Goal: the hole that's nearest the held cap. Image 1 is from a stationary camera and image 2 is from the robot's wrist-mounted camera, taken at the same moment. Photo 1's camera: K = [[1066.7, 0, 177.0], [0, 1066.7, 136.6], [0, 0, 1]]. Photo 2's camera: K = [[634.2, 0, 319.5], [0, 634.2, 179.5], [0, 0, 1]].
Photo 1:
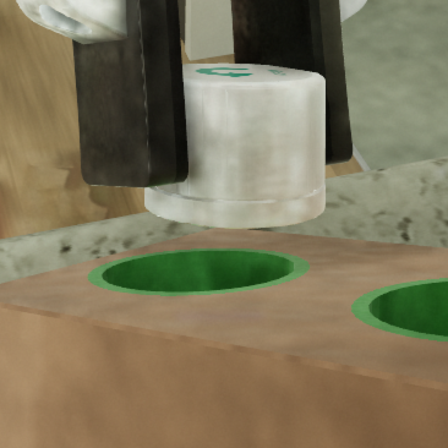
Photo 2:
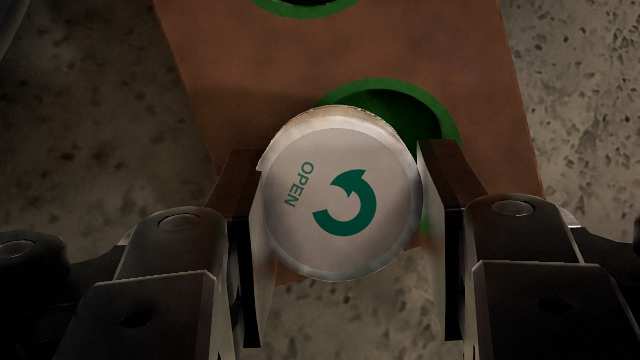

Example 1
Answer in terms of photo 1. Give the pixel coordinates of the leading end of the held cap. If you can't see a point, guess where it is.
[234, 205]
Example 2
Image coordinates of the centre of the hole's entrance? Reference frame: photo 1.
[198, 269]
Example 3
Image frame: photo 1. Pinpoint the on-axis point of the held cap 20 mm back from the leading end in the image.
[237, 89]
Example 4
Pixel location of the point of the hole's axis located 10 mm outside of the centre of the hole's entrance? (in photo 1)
[196, 210]
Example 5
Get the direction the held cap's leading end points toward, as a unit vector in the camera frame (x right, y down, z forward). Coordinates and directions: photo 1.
[-0.02, 0.98, 0.18]
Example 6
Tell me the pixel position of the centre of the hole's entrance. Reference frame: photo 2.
[377, 159]
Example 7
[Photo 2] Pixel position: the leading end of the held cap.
[336, 177]
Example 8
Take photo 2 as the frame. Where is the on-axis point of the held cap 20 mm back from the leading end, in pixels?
[335, 197]
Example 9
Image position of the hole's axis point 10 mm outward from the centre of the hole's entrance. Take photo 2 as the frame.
[379, 172]
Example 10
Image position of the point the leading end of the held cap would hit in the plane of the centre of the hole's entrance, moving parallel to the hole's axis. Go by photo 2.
[337, 165]
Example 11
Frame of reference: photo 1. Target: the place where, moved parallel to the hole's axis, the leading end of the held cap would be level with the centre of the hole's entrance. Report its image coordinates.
[236, 260]
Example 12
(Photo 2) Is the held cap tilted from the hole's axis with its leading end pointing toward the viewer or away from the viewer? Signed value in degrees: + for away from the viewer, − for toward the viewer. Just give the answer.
+7
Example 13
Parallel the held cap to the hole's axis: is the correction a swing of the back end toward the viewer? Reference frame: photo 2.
no
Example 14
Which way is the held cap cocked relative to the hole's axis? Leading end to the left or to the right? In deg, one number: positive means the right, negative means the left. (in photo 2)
0
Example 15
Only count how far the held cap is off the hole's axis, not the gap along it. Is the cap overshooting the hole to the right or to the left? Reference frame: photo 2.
left
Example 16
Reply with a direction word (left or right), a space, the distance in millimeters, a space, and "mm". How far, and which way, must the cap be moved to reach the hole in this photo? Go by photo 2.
right 8.8 mm
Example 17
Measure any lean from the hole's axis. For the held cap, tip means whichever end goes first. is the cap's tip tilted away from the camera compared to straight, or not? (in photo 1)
yes
